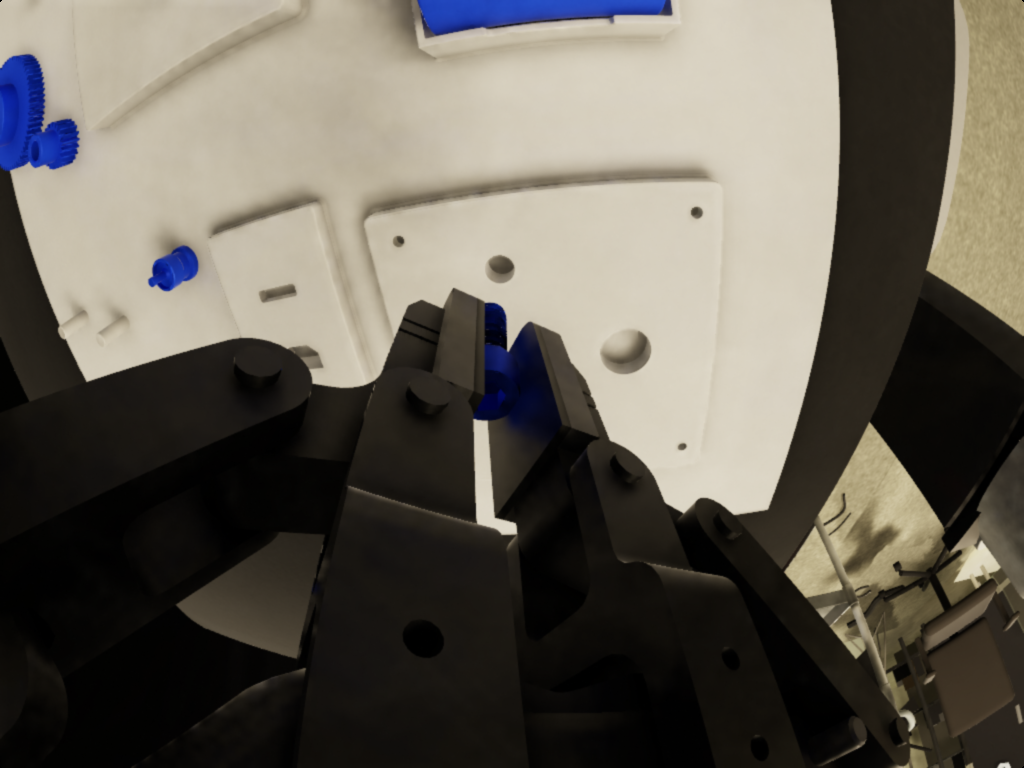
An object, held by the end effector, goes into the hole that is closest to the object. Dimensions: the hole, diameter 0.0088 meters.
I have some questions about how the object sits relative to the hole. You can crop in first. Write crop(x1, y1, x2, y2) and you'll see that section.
crop(360, 200, 550, 390)
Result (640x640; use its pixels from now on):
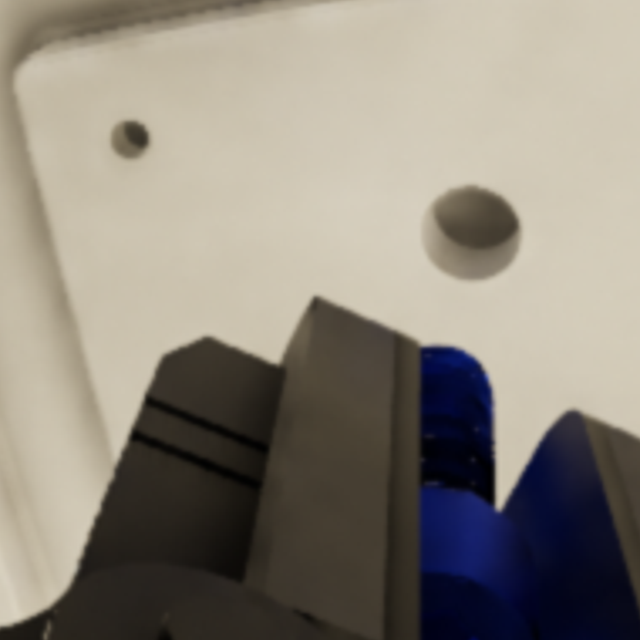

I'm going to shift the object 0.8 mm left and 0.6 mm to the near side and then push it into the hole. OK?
Not yet. Tilt the object's rear end 6° left and 5° to the near side, pivoting on its leading end. Then make that move, and slide it straight in.

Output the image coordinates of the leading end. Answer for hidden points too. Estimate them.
(435, 395)

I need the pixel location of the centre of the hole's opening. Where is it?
(470, 234)

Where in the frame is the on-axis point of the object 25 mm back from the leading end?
(424, 623)

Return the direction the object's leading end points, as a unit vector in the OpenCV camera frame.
[-0.02, -0.63, 0.77]

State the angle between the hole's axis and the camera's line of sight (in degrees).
19°

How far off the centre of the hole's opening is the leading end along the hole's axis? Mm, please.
33.7 mm

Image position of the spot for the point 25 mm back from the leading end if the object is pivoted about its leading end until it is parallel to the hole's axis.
(385, 583)

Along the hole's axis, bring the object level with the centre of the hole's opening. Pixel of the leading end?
(477, 242)
